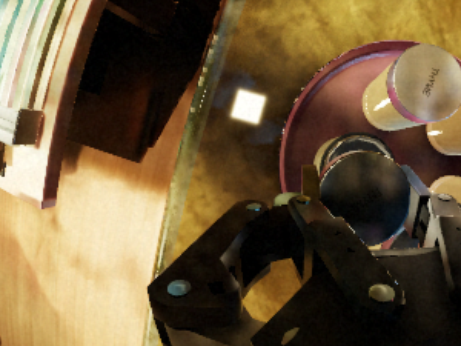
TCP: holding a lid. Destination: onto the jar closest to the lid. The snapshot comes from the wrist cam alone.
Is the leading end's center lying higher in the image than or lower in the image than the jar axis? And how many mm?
lower, 10.3 mm
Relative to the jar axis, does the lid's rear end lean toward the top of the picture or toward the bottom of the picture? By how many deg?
down, 1°
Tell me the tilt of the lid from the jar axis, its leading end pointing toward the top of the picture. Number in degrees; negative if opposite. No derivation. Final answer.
1
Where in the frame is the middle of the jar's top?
[362, 172]
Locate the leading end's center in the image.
[359, 196]
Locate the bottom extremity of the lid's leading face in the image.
[358, 240]
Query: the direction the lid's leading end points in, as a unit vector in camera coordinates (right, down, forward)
[-0.01, -0.01, 1.00]
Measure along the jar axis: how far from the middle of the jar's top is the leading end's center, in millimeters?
Unclear when looking along the axis: about 3 to 21 mm. A look from the side would help.
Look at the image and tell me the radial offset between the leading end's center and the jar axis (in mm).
11.0 mm
